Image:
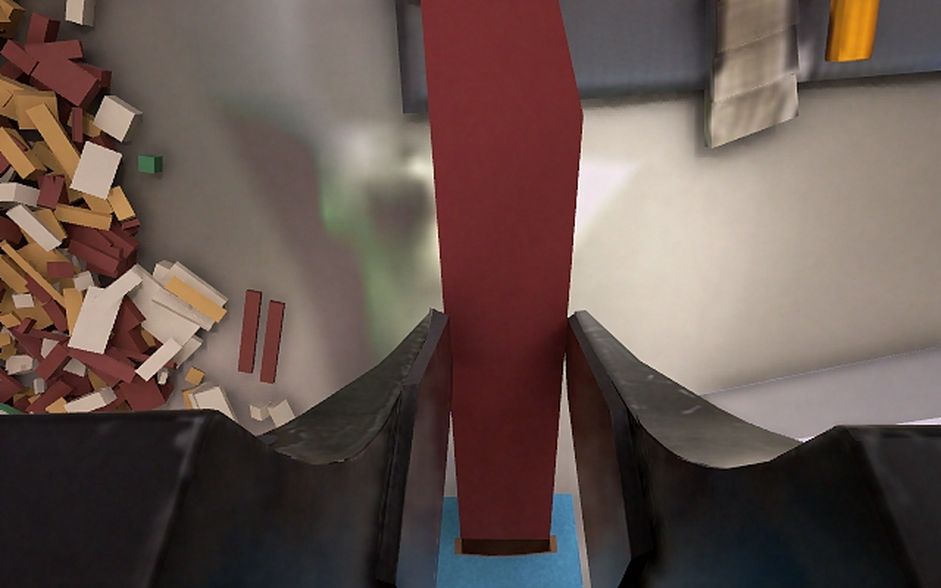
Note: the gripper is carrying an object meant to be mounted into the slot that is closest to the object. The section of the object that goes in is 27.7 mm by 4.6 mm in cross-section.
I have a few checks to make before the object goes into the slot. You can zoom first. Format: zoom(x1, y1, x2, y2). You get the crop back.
zoom(370, 198, 760, 588)
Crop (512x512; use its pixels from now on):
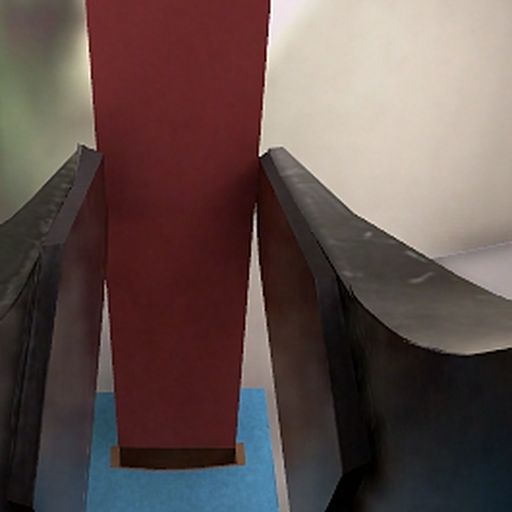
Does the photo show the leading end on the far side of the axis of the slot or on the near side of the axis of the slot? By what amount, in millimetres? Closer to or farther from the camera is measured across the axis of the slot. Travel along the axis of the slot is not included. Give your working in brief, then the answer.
Leading end at [176, 440], slot at [177, 457]
Gap along the axis ≈ 13.0 mm
Pushed straight in, it lands at [178, 465]
Its miss has a component of 8.1 px to the near side
Scale that way ≈ 3.97 px/mm
Offset = 8.1 / 3.97 = 2.0 mm
=> 2.0 mm to the near side
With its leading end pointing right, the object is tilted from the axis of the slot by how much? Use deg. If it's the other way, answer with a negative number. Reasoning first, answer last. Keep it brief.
Leading end at [176, 440]
50 mm back along its center line: [175, 293]
If it were straight, that would be at [170, 319]
The difference has a component of 5.5 px right
At about 5.08 px/mm, that's 5.5 / 5.08 = 1.1 mm
Its back end leans asin(1.1 / 50) = 1° that way, so its leading end points left
=> -1
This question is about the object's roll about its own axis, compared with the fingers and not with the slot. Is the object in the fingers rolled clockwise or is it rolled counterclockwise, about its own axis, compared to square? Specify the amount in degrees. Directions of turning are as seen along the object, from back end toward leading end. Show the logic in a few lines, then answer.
Across its leading end, its midline runs from [118, 440] to [235, 441]
Square in the fingers, that would run from [118, 440] to [235, 440]
So it's rolled about 0°
=> 0°
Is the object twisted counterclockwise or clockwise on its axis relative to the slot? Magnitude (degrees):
1° clockwise
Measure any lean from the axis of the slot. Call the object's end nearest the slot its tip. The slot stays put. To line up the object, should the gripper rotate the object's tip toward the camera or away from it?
Rotate the tip 7° away from the camera.
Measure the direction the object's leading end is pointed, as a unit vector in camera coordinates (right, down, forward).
[0.04, 0.81, 0.59]
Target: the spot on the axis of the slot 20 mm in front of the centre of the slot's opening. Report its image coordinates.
[175, 417]
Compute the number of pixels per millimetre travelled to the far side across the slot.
3.9
